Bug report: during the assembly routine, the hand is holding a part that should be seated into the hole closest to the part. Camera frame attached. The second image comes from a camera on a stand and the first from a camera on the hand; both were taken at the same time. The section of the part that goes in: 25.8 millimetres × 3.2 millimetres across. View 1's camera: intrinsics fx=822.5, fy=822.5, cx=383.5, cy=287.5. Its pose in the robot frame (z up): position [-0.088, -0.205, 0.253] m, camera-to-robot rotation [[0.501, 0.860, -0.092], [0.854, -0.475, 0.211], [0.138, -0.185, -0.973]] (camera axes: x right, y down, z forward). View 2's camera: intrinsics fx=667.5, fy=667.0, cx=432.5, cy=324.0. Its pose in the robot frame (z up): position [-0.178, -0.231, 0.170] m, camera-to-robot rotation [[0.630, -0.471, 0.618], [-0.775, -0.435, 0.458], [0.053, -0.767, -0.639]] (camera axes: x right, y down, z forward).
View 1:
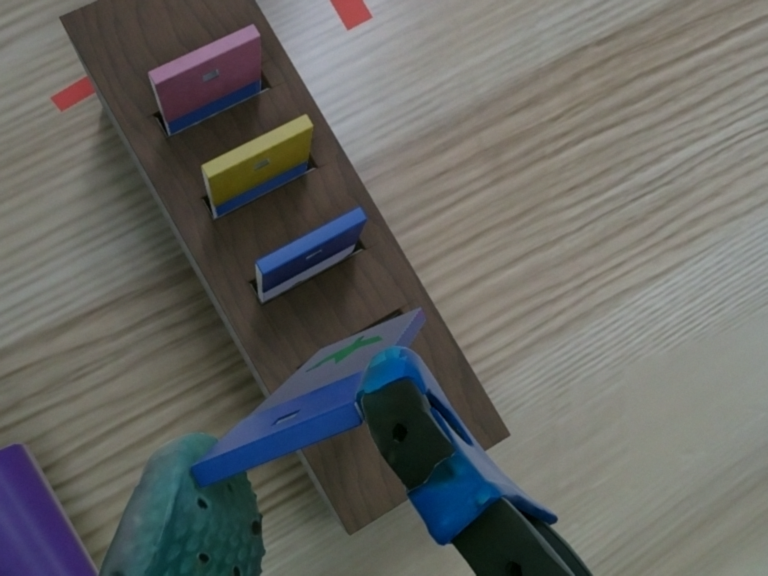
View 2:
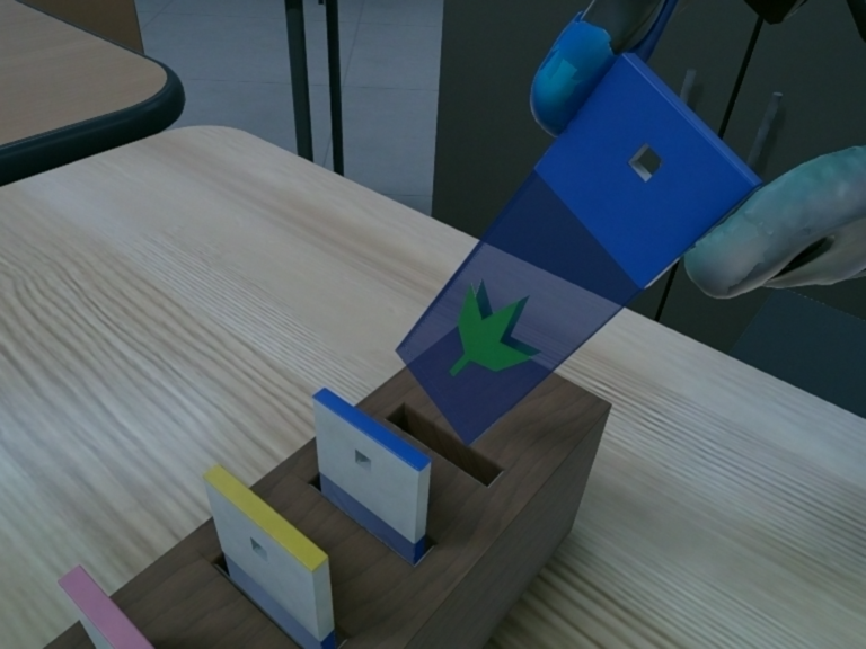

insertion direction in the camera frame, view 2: [-0.05, 0.77, 0.64]
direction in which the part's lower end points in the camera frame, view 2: [-0.46, 0.57, 0.68]
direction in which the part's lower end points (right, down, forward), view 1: [0.17, -0.15, 0.97]
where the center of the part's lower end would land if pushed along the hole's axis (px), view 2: [431, 436]
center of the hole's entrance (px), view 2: [444, 442]
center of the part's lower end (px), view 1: [372, 334]
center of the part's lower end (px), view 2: [434, 395]
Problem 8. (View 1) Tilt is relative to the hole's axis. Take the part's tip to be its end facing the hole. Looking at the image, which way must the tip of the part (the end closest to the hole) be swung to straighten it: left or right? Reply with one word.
left
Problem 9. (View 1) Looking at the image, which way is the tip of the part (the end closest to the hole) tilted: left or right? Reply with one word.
right
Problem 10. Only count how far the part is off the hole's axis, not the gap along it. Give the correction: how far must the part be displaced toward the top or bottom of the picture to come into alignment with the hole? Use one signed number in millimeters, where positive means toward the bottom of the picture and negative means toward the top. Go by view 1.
+2.2 mm
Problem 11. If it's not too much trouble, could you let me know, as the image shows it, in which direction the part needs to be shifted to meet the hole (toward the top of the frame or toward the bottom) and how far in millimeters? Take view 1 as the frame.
Toward the bottom of the frame, 2.2 mm
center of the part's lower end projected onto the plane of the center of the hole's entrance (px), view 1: [366, 341]
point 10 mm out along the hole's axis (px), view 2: [447, 412]
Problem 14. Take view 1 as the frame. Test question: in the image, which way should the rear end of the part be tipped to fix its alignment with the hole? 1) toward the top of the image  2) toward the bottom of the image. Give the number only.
1
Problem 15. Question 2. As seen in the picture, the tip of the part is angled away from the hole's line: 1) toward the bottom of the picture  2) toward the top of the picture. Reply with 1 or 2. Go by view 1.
2
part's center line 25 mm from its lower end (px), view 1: [350, 360]
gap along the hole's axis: 13.4 mm
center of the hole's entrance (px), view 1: [355, 350]
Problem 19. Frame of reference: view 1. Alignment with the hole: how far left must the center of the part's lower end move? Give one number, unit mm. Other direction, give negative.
2.6
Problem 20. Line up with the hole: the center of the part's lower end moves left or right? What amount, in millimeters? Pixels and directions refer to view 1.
2.6 mm left
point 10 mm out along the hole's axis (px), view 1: [359, 345]
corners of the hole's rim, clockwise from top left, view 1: [296, 368], [399, 310], [412, 332], [310, 391]
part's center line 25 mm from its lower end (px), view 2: [495, 328]
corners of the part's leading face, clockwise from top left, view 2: [393, 350], [404, 345], [475, 441], [466, 447]
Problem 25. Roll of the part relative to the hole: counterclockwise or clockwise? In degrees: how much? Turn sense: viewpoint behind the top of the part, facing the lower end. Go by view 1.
6.2 degrees clockwise
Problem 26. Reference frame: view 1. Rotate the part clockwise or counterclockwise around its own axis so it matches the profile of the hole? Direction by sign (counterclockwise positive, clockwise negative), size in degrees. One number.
6.2
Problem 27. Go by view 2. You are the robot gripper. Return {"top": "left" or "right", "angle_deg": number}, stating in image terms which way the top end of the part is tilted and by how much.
{"top": "right", "angle_deg": 24.9}
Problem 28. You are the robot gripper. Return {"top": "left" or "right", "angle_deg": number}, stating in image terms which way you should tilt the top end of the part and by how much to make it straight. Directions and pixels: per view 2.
{"top": "left", "angle_deg": 24.9}
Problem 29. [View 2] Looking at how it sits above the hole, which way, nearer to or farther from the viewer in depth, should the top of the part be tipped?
Away from the viewer
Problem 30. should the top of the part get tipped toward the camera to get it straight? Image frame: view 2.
no
